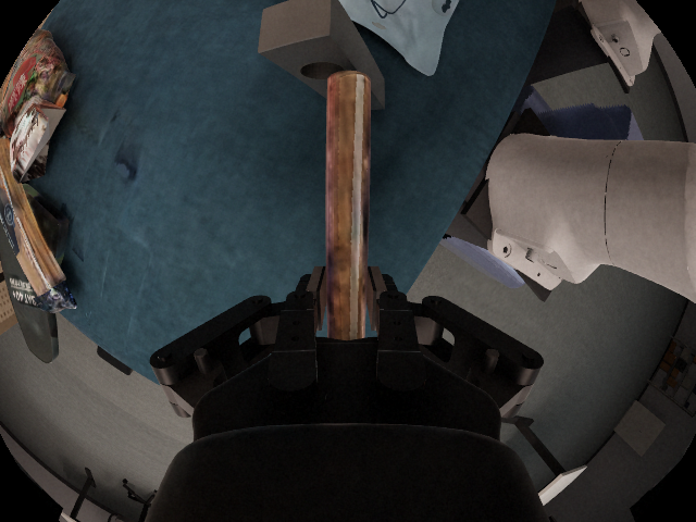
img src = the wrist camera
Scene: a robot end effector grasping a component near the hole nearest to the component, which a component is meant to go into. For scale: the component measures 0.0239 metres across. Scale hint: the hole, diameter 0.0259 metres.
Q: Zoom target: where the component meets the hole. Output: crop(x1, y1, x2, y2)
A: crop(230, 0, 470, 240)
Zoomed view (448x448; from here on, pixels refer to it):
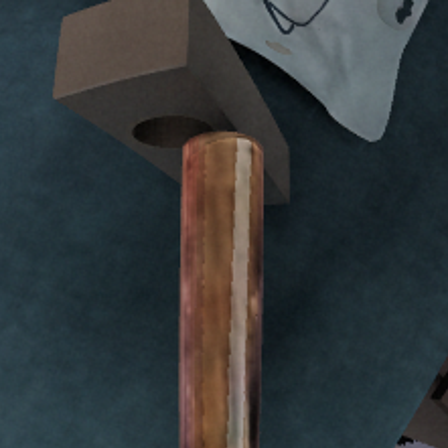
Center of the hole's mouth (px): (173, 132)
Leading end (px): (223, 144)
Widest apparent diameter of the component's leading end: 79 px
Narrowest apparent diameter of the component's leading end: 29 px
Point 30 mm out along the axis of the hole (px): (171, 217)
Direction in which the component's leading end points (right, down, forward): [0.01, -0.96, -0.27]
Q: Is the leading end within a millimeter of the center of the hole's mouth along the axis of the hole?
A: No
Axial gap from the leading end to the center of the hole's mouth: 8.4 mm
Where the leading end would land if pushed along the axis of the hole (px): (223, 121)
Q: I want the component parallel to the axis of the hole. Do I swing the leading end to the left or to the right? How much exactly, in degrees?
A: 0 deg
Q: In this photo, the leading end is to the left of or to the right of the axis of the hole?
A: Right
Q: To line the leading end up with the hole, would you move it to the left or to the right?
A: Left
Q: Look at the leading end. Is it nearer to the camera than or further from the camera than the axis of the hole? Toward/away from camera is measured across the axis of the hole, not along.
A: Nearer
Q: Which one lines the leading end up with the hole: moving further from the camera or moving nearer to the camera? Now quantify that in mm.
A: 9.5 mm further
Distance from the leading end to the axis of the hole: 18.0 mm
